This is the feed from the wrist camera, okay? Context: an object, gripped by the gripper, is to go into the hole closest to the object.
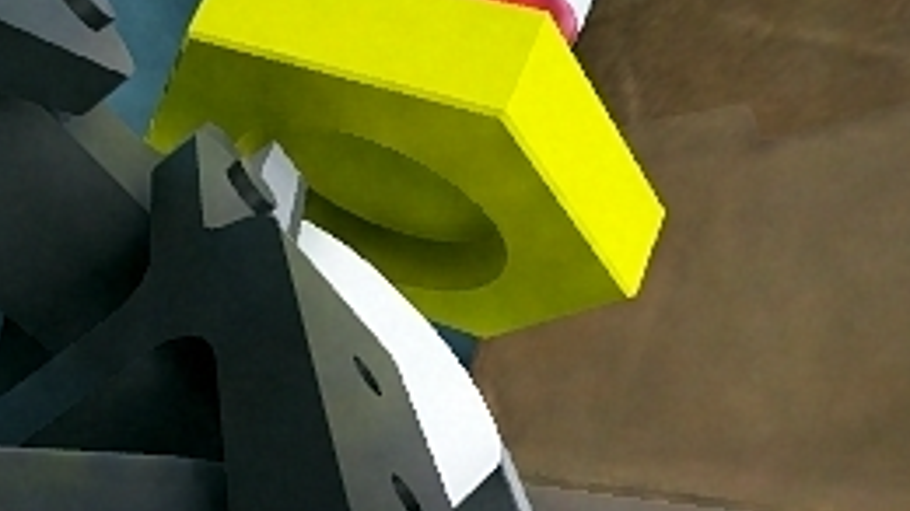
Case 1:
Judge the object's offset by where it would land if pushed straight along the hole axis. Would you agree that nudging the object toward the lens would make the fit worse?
Yes

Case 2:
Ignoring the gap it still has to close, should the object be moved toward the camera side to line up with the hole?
No

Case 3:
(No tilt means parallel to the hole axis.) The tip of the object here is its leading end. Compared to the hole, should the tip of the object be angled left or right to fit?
Left.

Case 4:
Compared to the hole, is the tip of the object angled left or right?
Right.

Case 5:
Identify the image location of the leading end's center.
(374, 346)

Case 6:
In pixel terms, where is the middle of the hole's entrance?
(364, 216)

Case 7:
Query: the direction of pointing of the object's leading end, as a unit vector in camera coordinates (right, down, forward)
[0.73, -0.65, 0.20]

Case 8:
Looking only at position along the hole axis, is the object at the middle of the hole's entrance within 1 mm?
No

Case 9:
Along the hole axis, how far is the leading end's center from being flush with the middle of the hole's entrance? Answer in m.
0.0206 m

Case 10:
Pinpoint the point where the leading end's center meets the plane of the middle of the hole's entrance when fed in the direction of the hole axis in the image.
(434, 207)

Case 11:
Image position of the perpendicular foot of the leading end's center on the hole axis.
(307, 342)
